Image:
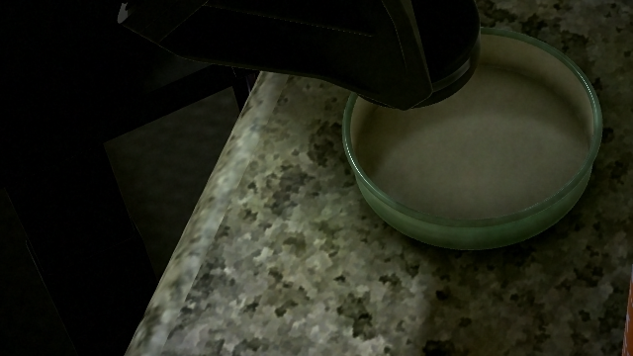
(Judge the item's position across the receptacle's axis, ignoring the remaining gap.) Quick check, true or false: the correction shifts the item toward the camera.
True

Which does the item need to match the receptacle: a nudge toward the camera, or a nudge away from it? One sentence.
It needs a nudge toward the camera.

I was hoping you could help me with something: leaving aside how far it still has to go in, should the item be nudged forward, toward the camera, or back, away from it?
forward

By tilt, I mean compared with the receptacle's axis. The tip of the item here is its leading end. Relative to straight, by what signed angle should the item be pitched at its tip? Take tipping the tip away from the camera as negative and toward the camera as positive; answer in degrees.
+3.7°

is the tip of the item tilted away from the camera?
yes

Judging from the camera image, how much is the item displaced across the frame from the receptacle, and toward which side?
16.3 mm toward the left

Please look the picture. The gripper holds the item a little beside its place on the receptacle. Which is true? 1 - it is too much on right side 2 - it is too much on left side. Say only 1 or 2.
2

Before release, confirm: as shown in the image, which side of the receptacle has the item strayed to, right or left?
Left
